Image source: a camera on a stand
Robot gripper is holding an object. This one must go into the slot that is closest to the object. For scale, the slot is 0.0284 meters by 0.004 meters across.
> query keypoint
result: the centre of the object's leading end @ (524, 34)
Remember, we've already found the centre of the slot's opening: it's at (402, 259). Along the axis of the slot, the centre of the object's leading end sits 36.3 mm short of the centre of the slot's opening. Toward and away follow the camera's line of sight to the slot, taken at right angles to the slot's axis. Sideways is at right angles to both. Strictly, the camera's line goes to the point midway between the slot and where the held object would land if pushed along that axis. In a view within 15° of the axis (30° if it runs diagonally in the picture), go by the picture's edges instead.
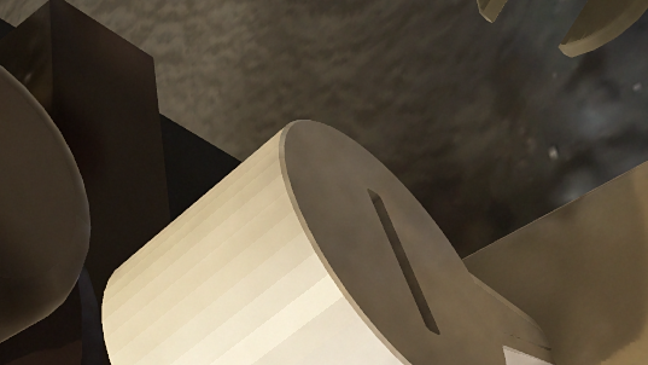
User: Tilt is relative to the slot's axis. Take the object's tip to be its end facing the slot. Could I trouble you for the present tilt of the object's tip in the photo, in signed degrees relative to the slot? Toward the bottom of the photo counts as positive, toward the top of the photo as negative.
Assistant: +20.3°
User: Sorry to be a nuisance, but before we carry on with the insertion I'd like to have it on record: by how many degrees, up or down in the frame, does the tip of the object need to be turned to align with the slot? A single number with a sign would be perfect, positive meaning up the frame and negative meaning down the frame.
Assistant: +20.3°
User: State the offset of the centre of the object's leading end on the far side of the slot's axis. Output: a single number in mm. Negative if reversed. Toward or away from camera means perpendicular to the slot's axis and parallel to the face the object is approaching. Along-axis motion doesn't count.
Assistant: -12.2
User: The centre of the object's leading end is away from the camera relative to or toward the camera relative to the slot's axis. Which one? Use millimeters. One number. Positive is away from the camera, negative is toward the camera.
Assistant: -12.2
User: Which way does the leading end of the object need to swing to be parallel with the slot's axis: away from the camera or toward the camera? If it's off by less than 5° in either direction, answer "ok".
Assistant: away
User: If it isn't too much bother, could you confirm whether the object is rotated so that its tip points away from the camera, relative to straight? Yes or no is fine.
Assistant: No
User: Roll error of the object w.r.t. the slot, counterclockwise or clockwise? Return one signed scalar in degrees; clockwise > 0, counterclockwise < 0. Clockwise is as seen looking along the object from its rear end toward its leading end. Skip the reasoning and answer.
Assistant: -1.6
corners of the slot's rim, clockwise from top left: (365, 186), (380, 195), (441, 336), (427, 329)
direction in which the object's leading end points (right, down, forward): [-0.53, 0.84, 0.10]
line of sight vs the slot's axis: 71.3°
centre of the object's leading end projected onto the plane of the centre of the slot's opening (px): (321, 197)
